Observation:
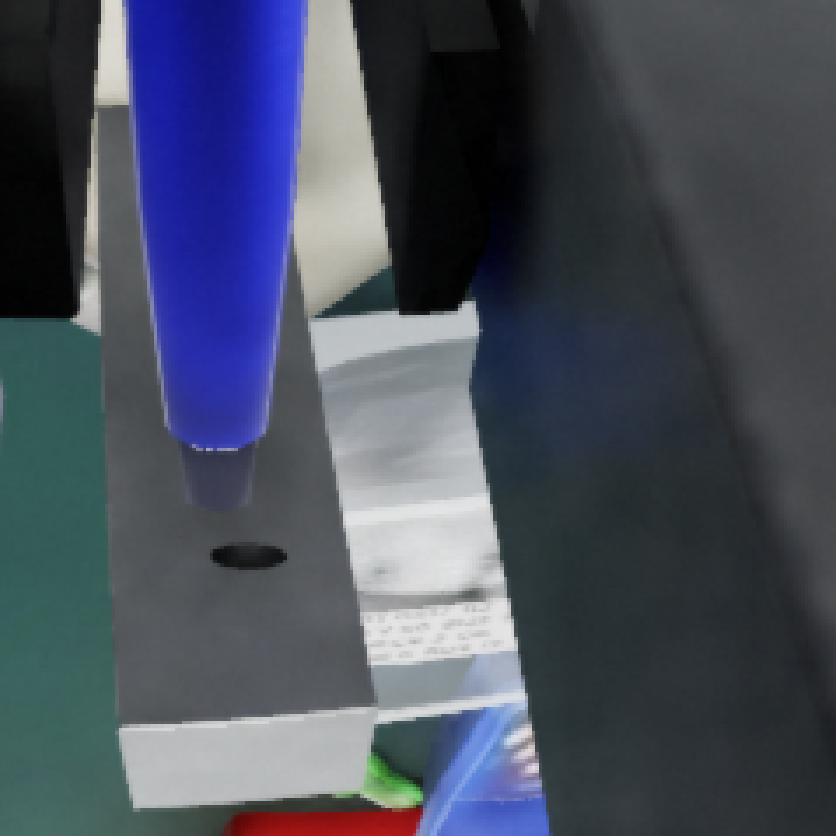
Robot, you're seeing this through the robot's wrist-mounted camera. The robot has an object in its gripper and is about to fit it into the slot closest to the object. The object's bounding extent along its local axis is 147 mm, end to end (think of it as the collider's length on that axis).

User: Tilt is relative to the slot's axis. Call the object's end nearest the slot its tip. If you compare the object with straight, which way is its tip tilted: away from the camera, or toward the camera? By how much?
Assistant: Away from the camera, 7.3 degrees
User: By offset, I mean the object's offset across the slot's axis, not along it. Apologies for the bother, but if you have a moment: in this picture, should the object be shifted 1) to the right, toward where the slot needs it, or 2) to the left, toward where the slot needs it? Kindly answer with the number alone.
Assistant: 1
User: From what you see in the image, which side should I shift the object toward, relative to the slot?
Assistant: The right
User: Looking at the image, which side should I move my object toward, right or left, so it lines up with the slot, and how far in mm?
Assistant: Right, 3.3 mm
